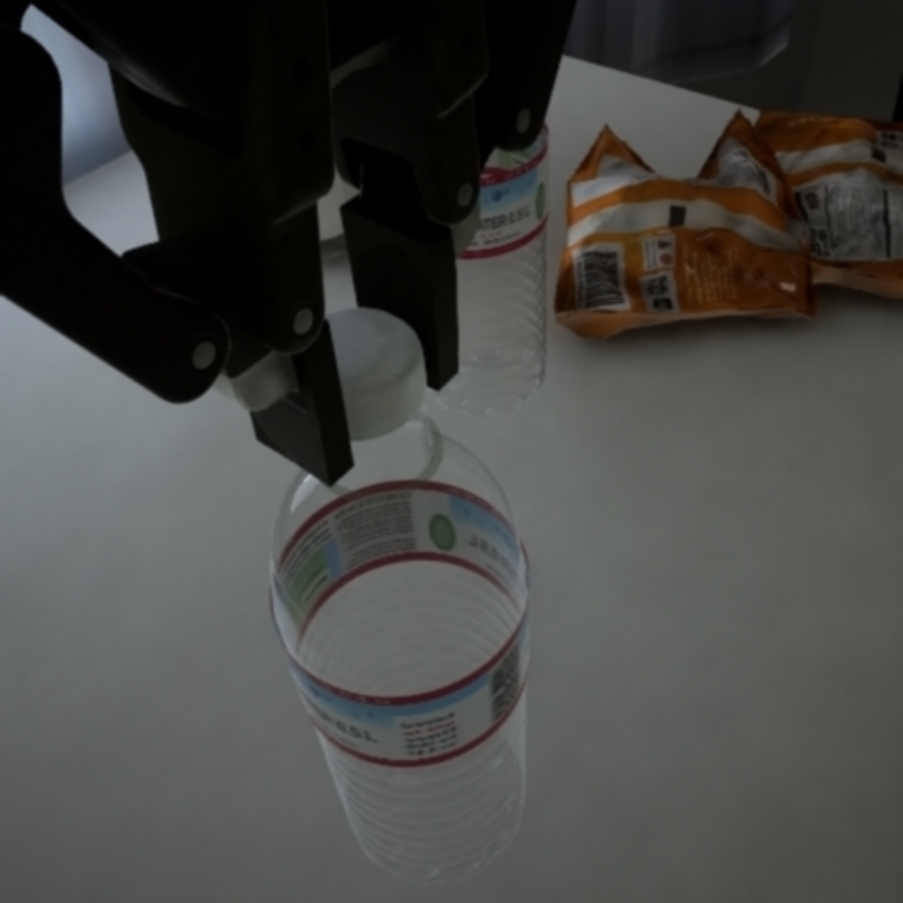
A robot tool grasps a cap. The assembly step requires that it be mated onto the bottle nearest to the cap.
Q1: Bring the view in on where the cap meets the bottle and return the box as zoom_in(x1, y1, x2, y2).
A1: zoom_in(300, 320, 520, 540)
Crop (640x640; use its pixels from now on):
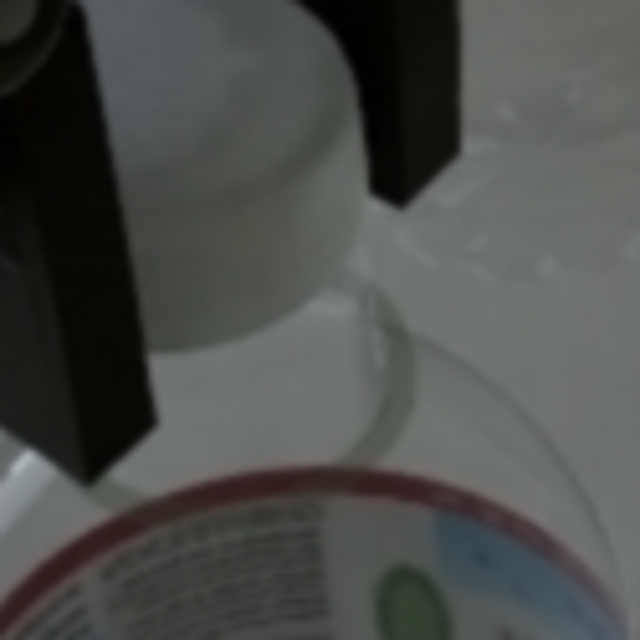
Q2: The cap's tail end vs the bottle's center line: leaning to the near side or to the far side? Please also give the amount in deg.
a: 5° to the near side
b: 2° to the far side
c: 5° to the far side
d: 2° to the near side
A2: d
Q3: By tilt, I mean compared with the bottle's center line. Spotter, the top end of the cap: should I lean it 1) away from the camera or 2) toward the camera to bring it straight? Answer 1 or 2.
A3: 1
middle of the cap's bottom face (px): [167, 210]
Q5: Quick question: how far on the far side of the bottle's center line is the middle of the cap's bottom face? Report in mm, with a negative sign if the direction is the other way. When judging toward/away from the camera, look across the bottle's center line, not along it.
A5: 5.4
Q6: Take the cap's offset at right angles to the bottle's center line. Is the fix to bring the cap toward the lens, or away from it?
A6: Toward the lens, 5.4 mm.
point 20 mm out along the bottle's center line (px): [164, 60]
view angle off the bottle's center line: 46°
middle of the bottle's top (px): [206, 280]
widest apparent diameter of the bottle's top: 322 px
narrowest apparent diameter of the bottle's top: 223 px
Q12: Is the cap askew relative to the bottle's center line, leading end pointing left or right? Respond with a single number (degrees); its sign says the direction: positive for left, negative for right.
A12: 2
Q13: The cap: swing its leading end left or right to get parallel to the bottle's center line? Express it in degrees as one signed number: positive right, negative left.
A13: 2
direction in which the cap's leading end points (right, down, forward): [0.04, 0.66, 0.75]
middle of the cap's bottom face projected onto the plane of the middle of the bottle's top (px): [172, 232]
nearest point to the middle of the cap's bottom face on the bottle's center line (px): [202, 258]
